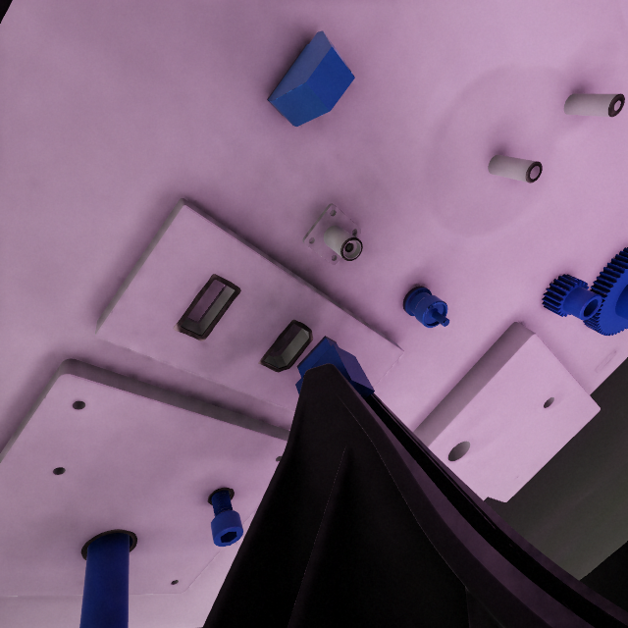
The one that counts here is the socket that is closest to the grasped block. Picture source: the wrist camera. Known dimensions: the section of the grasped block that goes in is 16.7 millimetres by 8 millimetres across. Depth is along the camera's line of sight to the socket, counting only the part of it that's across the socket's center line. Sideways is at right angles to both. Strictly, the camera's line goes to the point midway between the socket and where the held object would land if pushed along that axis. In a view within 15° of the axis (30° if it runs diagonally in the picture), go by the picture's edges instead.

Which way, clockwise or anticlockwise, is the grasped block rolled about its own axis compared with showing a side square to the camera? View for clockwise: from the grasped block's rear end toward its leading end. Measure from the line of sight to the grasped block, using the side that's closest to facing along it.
anticlockwise
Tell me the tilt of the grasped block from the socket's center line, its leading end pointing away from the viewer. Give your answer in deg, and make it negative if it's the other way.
-3
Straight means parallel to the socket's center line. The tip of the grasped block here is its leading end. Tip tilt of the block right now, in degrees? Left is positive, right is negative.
-7°
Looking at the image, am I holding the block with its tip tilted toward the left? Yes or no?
No
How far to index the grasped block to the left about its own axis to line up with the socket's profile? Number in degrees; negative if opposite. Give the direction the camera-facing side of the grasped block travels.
-2
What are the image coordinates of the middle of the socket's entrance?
(288, 347)
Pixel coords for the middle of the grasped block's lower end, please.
(318, 354)
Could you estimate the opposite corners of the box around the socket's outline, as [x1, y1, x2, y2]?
[264, 324, 309, 368]
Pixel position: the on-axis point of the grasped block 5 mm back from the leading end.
(322, 363)
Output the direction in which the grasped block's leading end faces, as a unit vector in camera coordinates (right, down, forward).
[-0.29, -0.57, 0.77]
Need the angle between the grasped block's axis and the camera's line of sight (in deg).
46
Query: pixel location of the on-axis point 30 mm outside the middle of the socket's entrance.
(318, 397)
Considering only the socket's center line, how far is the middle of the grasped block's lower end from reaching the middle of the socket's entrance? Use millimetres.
9.4 mm
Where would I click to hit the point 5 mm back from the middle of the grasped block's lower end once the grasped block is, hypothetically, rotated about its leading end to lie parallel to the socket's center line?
(323, 362)
